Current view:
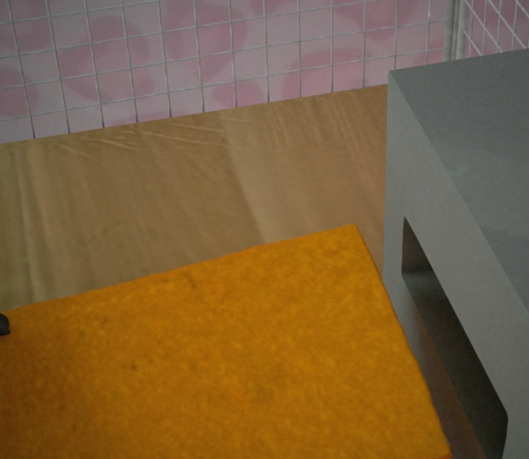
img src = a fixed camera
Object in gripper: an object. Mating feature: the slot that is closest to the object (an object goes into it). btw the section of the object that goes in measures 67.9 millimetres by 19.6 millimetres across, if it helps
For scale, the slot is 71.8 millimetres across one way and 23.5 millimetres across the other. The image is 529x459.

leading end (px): (406, 346)
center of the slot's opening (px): (448, 339)
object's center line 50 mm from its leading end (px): (202, 401)
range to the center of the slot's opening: 29.0 cm

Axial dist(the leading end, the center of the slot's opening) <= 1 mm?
no
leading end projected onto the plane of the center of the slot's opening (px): (448, 338)

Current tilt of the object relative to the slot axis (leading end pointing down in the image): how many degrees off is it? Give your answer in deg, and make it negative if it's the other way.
-3

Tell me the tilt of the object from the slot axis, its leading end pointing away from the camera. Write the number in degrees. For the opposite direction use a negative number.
-3

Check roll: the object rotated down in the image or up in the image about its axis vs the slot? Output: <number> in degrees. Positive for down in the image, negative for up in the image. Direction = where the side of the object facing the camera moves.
12

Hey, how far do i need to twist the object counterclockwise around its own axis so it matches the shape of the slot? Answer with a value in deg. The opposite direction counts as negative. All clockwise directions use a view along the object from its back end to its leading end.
12
